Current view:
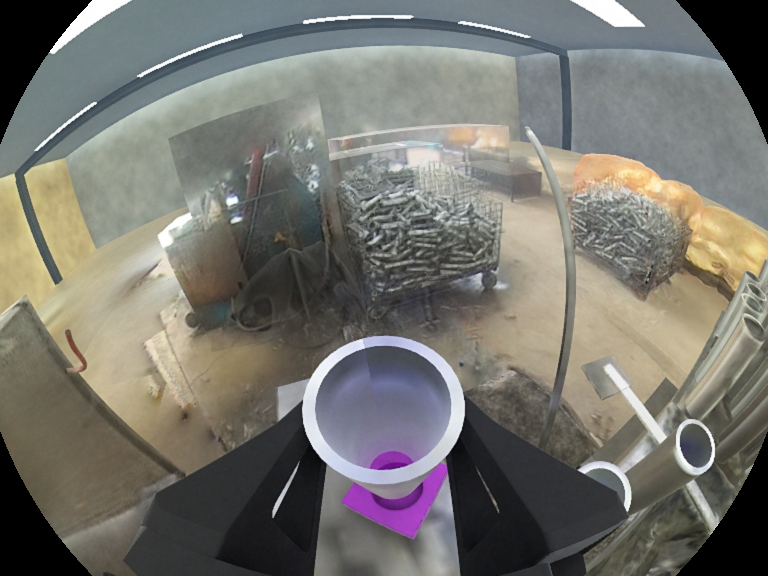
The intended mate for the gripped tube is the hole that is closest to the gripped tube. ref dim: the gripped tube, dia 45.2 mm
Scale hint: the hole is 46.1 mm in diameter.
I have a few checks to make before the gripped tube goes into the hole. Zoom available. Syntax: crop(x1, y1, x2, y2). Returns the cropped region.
crop(320, 270, 580, 530)
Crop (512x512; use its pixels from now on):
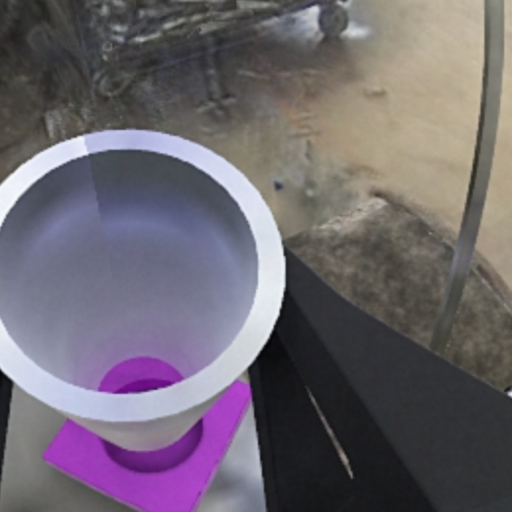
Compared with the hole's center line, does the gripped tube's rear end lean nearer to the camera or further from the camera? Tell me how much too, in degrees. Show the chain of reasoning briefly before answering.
If it were straight, the gripped tube would be seen about 19° from end-on
It's seen about 7° from end-on
Its rear end leans 19 - 7 = 12° nearer to the camera, so its leading end points further from the camera
So: nearer, 12 degrees
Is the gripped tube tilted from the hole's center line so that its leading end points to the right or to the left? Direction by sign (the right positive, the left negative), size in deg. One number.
-1
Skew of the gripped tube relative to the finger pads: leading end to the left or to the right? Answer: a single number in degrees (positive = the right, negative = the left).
2
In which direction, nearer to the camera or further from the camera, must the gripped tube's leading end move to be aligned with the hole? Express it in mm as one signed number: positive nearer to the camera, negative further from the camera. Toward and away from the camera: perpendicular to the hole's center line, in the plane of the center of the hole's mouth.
5.5
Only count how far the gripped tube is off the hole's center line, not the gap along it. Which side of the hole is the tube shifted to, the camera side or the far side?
The far side, 5.5 mm.
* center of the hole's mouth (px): (150, 424)
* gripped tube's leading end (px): (143, 399)
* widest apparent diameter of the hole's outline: 107 px
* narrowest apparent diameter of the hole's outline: 94 px
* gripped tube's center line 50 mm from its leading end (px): (140, 382)
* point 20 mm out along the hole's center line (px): (145, 412)
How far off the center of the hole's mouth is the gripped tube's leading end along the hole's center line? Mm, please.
Unclear at this size: probably 12 to 39 mm. A closer look would help.
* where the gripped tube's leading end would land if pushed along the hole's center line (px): (148, 413)
